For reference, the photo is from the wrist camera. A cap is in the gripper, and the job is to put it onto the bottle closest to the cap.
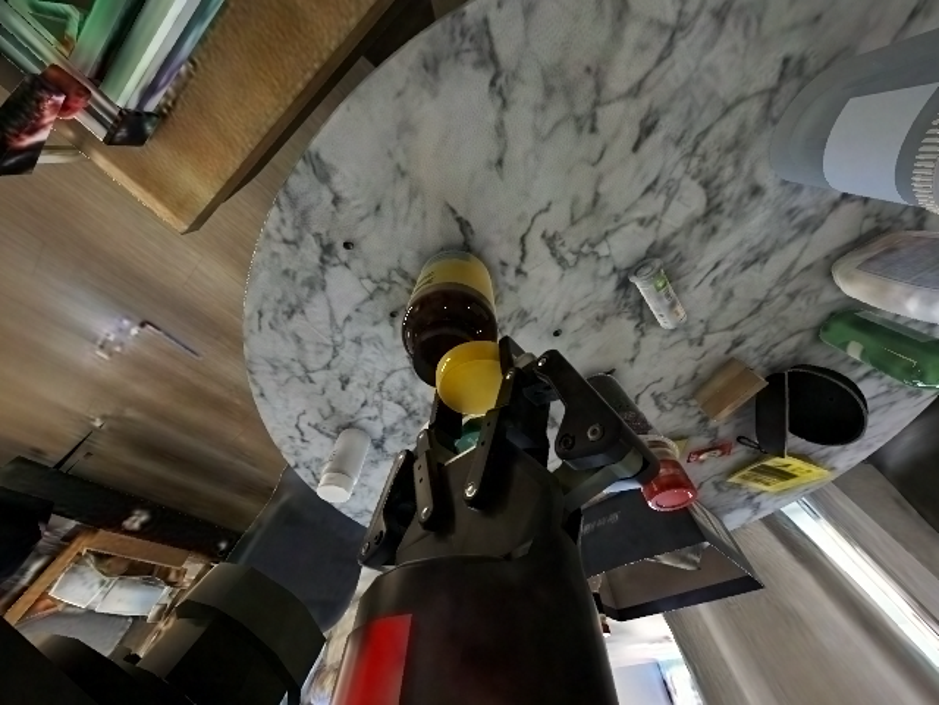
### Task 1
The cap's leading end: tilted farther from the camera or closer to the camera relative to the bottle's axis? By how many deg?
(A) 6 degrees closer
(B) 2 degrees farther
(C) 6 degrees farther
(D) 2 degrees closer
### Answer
A
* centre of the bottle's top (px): (447,363)
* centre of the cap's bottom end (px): (478,373)
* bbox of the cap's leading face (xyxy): [436, 340, 519, 401]
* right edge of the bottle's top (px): (481,365)
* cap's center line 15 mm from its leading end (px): (480,389)
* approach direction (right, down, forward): [0.00, -0.56, 0.83]
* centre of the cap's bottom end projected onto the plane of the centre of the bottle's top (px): (477,362)
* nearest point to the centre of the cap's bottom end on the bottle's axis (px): (445,374)
